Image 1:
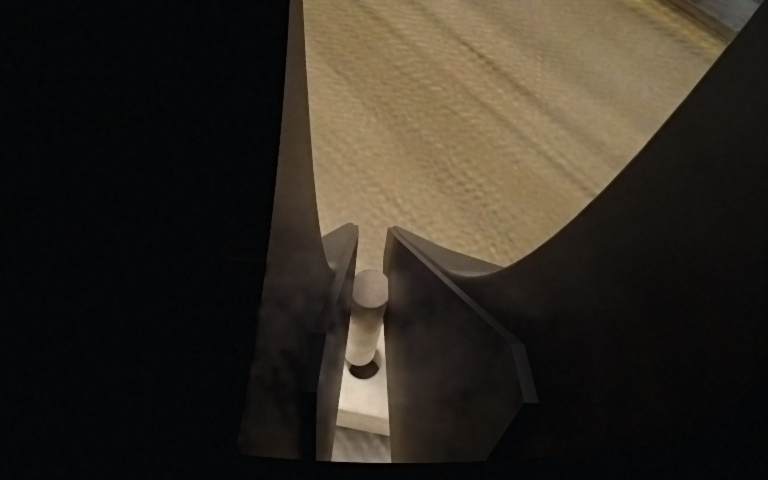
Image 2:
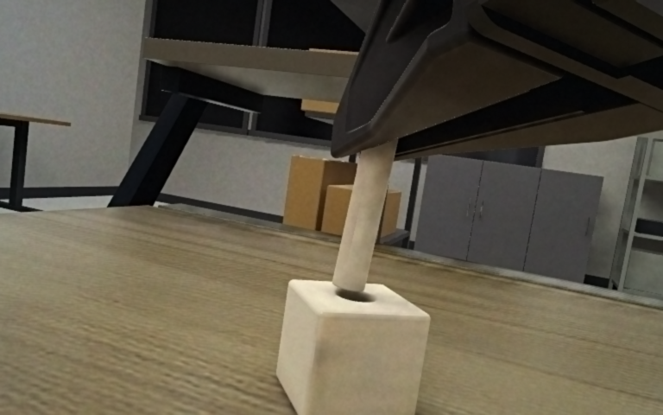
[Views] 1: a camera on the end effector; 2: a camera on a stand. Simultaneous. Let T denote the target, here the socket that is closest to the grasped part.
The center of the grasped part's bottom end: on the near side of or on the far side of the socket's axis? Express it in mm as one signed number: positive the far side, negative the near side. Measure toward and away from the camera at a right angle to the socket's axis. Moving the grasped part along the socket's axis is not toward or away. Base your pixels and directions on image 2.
1.5

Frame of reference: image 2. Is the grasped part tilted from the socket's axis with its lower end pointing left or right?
left

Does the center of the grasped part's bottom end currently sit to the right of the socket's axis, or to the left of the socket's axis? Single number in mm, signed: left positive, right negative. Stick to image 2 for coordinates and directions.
2.5
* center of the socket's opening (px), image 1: (363, 361)
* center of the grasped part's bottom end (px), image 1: (359, 350)
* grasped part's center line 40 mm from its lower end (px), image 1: (368, 301)
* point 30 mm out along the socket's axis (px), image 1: (361, 326)
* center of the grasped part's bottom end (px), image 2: (348, 286)
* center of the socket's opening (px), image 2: (356, 295)
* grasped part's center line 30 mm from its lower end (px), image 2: (372, 177)
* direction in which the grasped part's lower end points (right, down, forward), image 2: [-0.21, 0.97, 0.08]
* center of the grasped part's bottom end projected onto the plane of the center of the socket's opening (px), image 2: (347, 292)
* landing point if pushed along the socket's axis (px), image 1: (359, 352)
